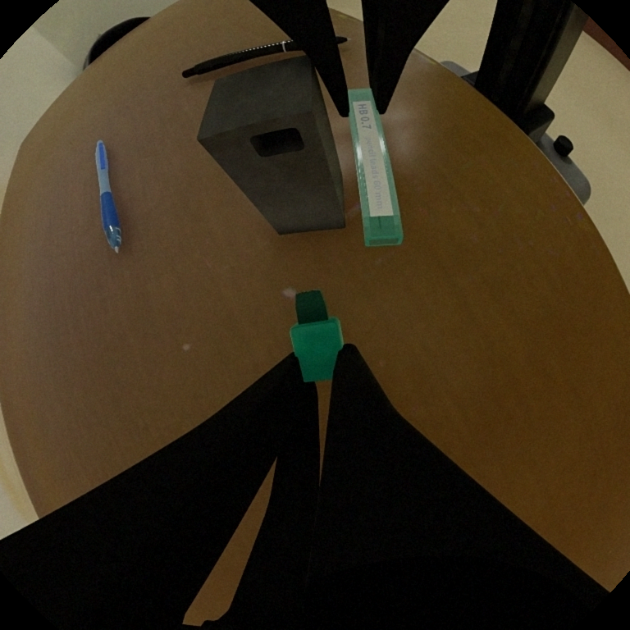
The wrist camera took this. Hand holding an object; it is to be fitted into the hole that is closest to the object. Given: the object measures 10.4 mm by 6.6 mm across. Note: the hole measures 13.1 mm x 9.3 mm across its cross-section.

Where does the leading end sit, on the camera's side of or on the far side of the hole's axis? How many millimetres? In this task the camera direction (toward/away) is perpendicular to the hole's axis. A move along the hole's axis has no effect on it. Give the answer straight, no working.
far side, 1.4 mm

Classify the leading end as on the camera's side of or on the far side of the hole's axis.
far side

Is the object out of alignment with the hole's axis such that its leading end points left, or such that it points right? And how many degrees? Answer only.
left, 12 deg

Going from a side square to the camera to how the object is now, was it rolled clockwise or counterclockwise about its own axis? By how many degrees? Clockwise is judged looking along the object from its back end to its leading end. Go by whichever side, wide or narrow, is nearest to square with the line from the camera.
counterclockwise, 12 deg

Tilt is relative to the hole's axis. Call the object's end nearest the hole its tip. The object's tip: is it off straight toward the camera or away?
Toward, by 16°.

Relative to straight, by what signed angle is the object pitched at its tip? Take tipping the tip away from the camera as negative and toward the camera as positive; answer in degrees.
+16°
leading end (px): [308, 291]
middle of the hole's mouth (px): [277, 143]
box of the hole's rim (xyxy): [247, 126, 306, 158]
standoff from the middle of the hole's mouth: 39.6 mm
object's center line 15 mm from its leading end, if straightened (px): [309, 362]
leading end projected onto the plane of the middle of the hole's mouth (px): [307, 147]
